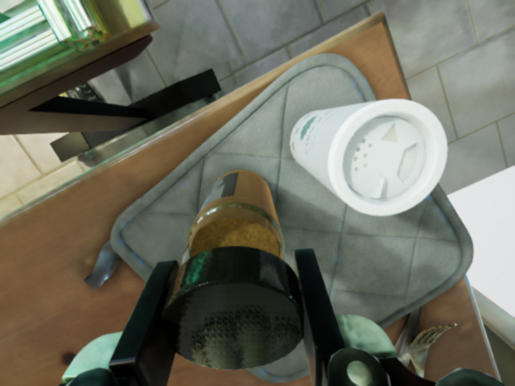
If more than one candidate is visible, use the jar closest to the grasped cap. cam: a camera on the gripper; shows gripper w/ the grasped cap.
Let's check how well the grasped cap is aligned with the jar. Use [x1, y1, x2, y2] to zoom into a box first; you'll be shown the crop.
[110, 136, 360, 386]
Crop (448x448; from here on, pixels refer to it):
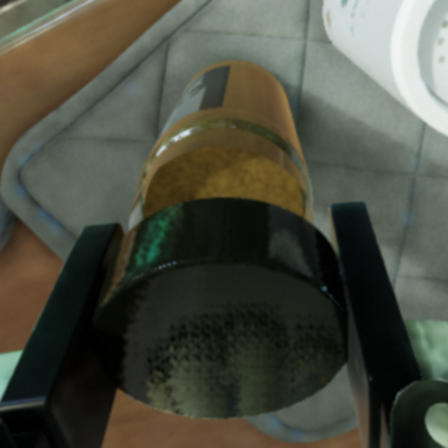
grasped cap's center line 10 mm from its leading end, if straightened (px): (223, 321)
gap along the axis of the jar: 21.8 mm
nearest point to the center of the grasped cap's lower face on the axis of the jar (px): (218, 269)
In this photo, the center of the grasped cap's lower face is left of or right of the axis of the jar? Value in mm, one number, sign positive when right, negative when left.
1.7
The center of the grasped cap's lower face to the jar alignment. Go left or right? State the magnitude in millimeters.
left, 1.7 mm
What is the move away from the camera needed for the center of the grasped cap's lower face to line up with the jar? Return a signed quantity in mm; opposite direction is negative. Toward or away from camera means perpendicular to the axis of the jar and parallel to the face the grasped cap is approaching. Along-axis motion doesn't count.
-3.1
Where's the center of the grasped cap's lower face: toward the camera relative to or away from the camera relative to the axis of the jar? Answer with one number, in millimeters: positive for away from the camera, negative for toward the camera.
3.1
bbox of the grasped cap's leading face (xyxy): [108, 196, 340, 352]
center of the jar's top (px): (224, 212)
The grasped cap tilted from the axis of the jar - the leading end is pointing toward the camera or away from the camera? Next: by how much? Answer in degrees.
toward, 14 degrees
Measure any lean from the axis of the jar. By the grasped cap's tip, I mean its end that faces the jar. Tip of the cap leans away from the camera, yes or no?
No
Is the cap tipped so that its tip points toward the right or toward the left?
Its tip points toward the left.
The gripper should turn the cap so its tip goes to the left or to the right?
So the tip goes to the right.
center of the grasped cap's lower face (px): (226, 283)
